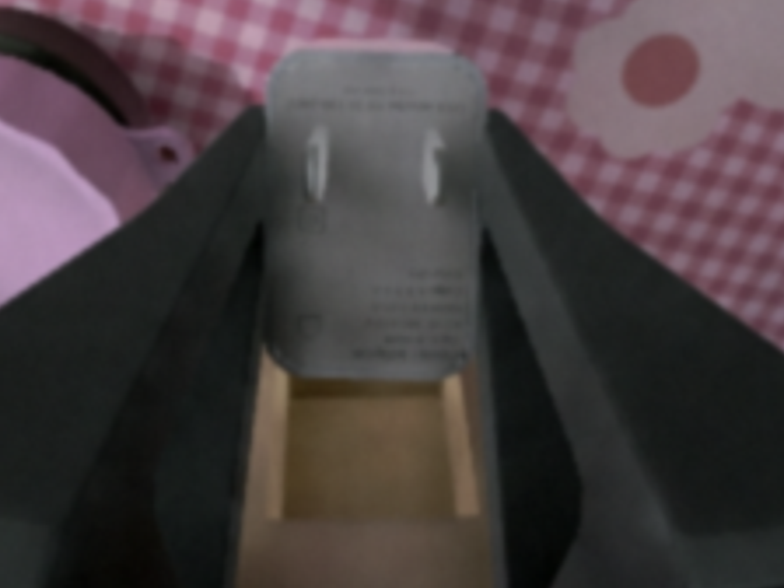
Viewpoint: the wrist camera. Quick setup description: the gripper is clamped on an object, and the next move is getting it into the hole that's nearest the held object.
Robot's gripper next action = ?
Tilt the object's tail end 22° nearer to the camera, pivoting on its leading end. Then push it straight in.
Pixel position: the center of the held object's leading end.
[369, 322]
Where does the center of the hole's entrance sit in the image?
[368, 400]
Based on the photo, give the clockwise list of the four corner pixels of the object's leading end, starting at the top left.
[301, 278], [439, 281], [463, 381], [274, 376]
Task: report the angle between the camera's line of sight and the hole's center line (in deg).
44
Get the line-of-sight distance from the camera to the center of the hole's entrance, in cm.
14.8 cm
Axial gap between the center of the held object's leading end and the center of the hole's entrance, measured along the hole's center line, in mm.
16 mm
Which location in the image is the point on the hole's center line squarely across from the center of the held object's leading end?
[368, 323]
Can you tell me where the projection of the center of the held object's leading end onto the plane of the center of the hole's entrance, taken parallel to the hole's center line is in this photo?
[369, 399]
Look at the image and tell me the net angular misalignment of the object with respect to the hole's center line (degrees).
22
